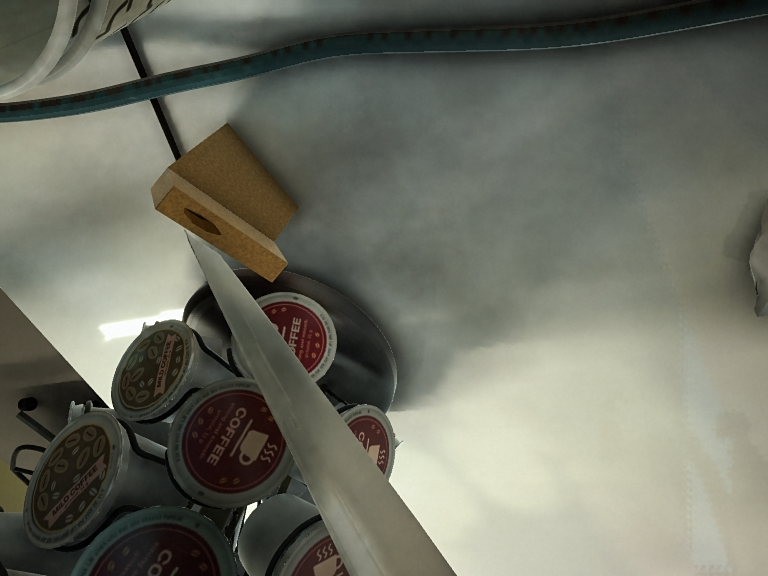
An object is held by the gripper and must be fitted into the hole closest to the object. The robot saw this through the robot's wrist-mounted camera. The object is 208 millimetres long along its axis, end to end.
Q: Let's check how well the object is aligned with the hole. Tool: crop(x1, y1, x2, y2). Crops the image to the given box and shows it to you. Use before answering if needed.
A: crop(90, 140, 280, 330)
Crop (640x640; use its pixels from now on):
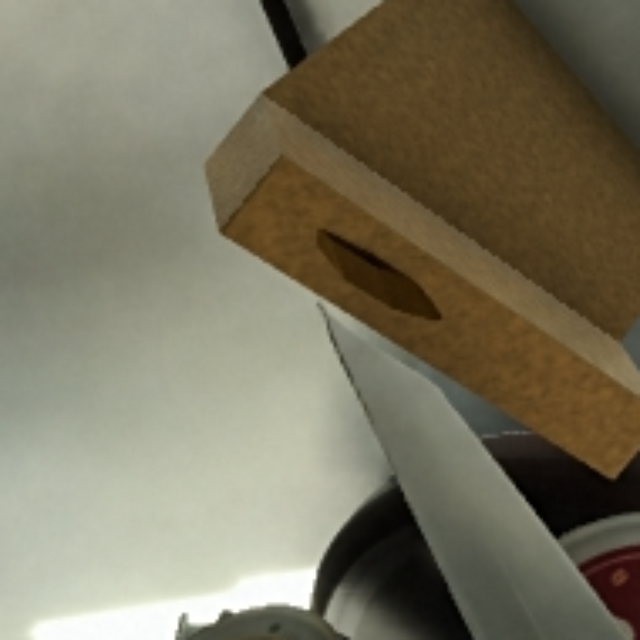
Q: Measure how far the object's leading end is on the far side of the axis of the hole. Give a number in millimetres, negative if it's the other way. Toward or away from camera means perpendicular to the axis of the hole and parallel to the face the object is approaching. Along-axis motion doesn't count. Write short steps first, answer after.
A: Leading end at [377, 350], hole at [378, 279]
Gap along the axis ≈ 24.6 mm
Pushed straight in, it lands at [346, 267]
Its miss has a component of 20.9 px closer to the camera
Scale that way ≈ 8.2 px/mm
Offset = 20.9 / 8.2 = 2.5 mm
=> -2.5
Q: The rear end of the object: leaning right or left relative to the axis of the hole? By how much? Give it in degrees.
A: right, 3 deg
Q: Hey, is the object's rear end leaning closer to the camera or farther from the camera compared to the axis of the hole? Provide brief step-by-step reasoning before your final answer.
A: Leading end at [377, 350]
50 mm back along its center line: [494, 557]
If it were straight, that would be at [466, 590]
The difference has a component of 20.0 px closer to the camera
At about 10.41 px/mm, that's 20.0 / 10.41 = 1.9 mm
Its rear end leans asin(1.9 / 50) = 2° that way, so its leading end points farther from the camera
=> closer
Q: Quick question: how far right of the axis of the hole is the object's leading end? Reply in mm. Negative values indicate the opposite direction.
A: -2.8
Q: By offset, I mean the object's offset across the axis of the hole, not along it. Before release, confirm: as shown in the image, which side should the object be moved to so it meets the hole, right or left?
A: Right
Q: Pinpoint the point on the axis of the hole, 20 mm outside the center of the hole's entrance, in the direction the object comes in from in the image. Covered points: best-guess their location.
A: [405, 345]
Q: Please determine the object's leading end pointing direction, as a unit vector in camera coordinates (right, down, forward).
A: [-0.47, -0.41, 0.78]
